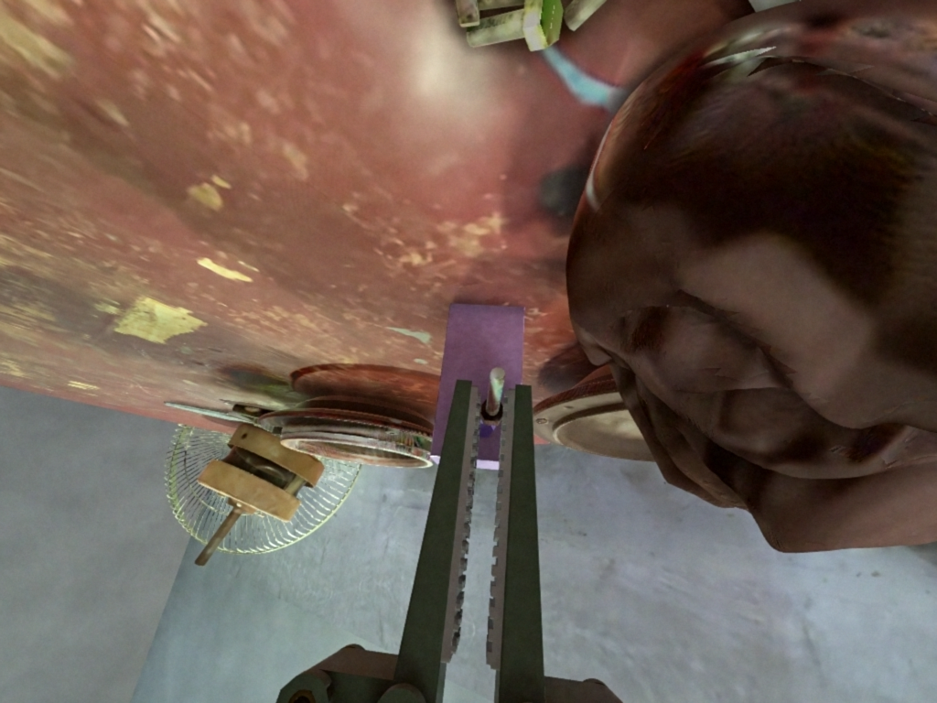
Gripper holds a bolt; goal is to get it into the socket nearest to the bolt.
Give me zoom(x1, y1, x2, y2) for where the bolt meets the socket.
zoom(450, 360, 580, 490)
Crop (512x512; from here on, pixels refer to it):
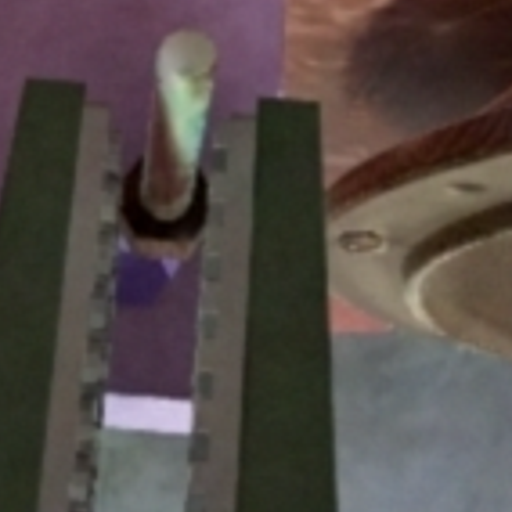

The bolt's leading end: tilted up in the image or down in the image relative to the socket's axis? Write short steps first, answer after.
Leading end at (162, 217)
20 mm back along its center line: (172, 100)
If it were straight, that would be at (161, 146)
The difference has a component of 47.3 px up in the image
At about 12.99 px/mm, that's 47.3 / 12.99 = 3.6 mm
Its rear end leans asin(3.6 / 20) = 10° that way, so its leading end points down in the image
So: Down

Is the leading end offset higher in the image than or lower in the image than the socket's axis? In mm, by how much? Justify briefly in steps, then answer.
Leading end at (162, 217), socket at (128, 260)
Gap along the axis ≈ 25.5 mm
Pushed straight in, it lands at (164, 282)
Its miss has a component of 22.2 px down in the image
Scale that way ≈ 9.87 px/mm
Offset = 22.2 / 9.87 = 2.2 mm
So: 2.2 mm lower

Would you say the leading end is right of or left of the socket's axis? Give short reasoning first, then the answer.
Leading end at (162, 217), socket at (128, 260)
Gap along the axis ≈ 25.5 mm
Pushed straight in, it lands at (164, 282)
Its miss has a component of 35.5 px right
Scale that way ≈ 9.93 px/mm
Offset = 35.5 / 9.93 = 3.6 mm
So: Right
